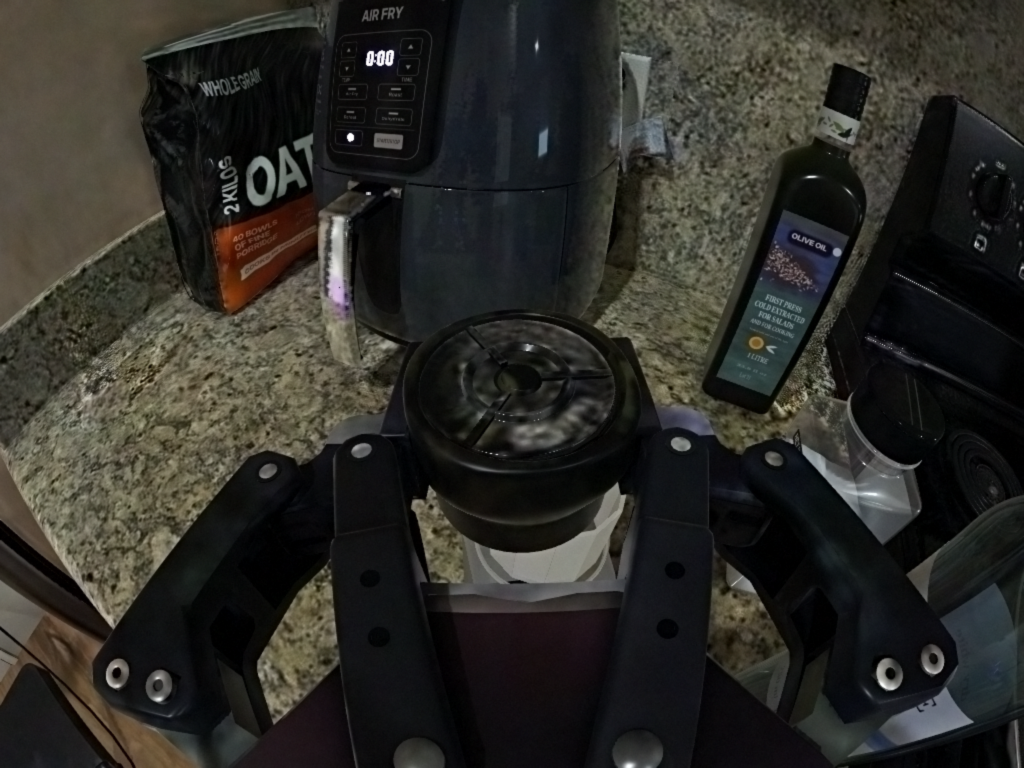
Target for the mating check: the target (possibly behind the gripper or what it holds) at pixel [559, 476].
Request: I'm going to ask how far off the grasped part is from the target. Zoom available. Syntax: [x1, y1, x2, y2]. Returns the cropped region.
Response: [350, 350, 700, 700]
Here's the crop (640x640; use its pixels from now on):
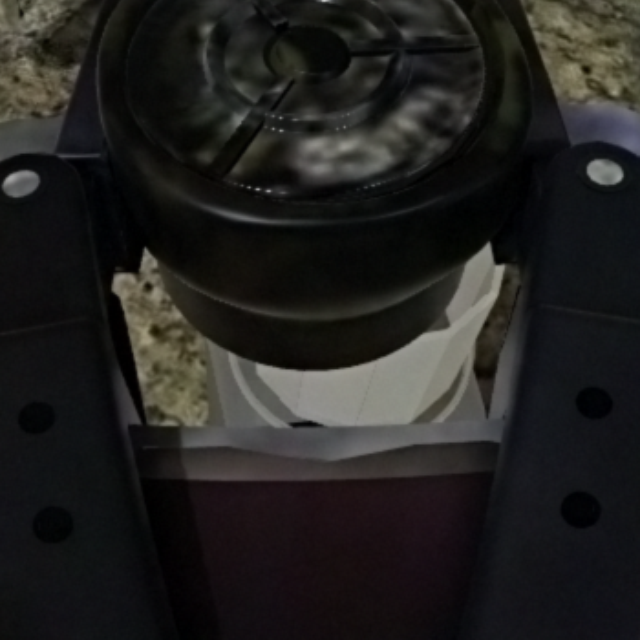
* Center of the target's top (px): (383, 231)
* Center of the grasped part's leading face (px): (310, 234)
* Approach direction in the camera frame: [-0.06, 0.71, 0.70]
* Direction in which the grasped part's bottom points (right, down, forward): [0.02, 0.71, 0.70]
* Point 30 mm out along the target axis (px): (414, 103)
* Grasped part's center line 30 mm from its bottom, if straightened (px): (328, 98)
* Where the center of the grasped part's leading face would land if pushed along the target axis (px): (308, 250)

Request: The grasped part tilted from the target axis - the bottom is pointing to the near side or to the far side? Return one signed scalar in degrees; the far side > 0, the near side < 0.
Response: +1

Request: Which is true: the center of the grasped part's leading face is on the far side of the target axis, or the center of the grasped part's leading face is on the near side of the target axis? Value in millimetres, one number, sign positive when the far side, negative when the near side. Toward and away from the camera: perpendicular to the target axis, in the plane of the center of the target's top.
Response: -6

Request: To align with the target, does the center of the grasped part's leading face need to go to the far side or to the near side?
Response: Far side

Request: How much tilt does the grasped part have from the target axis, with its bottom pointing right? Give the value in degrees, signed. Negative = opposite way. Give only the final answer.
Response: +4

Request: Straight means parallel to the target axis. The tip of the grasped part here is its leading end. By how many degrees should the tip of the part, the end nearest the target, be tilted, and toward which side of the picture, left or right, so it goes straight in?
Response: 4° to the left

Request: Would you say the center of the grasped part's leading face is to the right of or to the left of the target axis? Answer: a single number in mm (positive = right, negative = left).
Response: -11
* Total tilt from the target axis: 5°
